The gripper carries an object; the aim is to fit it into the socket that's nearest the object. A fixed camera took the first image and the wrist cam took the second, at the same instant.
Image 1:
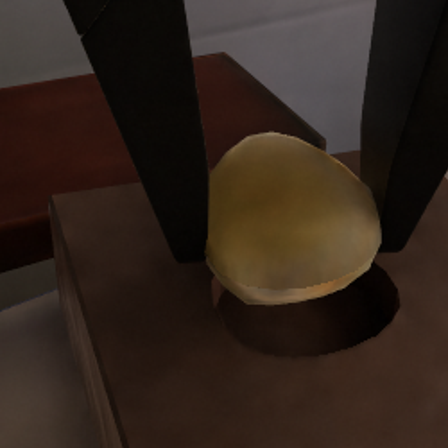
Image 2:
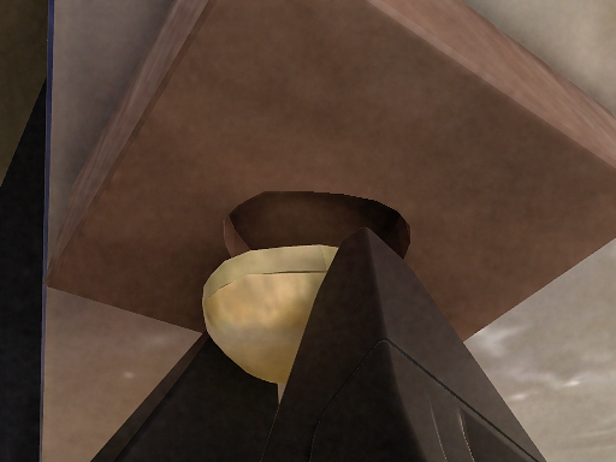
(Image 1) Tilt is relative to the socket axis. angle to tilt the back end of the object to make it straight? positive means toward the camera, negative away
-7°
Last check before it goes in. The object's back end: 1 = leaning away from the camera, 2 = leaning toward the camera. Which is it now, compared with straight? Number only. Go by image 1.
2
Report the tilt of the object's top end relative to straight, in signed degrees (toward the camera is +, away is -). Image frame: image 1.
+7°
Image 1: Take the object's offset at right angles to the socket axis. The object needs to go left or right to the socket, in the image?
Right
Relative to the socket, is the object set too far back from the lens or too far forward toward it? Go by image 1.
Too far back from the lens, 1.5 mm.
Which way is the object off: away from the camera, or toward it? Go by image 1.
away
